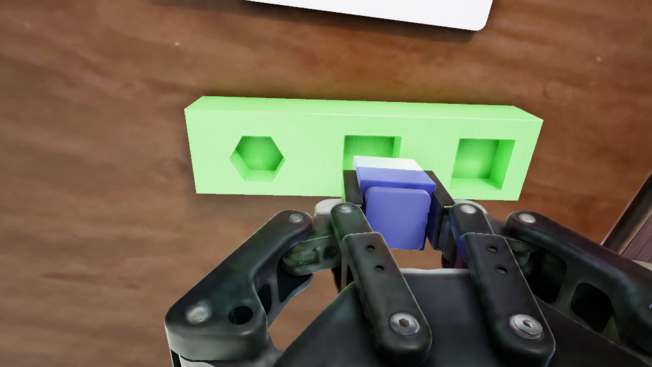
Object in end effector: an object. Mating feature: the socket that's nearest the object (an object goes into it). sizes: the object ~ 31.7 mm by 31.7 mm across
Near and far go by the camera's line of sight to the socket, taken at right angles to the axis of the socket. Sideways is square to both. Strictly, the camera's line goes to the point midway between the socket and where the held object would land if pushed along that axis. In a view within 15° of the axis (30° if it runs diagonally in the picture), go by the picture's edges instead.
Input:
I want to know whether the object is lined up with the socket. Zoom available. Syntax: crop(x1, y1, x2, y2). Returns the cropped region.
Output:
crop(260, 100, 460, 300)
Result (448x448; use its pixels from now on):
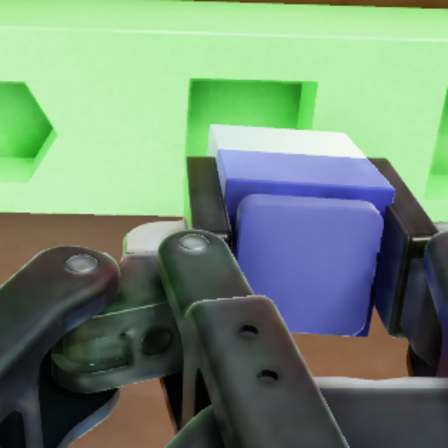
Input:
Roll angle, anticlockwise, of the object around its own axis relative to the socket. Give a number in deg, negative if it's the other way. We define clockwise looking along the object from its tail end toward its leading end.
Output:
-1.9
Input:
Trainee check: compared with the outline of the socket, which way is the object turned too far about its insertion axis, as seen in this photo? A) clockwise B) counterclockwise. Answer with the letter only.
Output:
A
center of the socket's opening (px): (248, 139)
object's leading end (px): (269, 191)
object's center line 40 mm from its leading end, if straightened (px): (302, 284)
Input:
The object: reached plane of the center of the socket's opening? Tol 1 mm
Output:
no
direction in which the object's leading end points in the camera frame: [0.00, -0.34, 0.94]
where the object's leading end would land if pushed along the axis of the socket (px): (250, 139)
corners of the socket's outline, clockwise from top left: (189, 78), (318, 81), (302, 196), (182, 194)
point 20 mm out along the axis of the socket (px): (258, 170)
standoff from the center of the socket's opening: 32.5 mm
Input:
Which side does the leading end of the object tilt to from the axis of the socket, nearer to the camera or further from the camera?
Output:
further
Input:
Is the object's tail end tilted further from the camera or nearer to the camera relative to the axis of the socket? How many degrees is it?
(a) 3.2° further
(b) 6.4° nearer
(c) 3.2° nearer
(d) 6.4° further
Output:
b
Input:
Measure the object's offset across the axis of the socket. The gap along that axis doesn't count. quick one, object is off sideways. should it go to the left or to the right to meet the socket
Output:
to the left
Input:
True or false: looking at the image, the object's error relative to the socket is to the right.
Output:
True
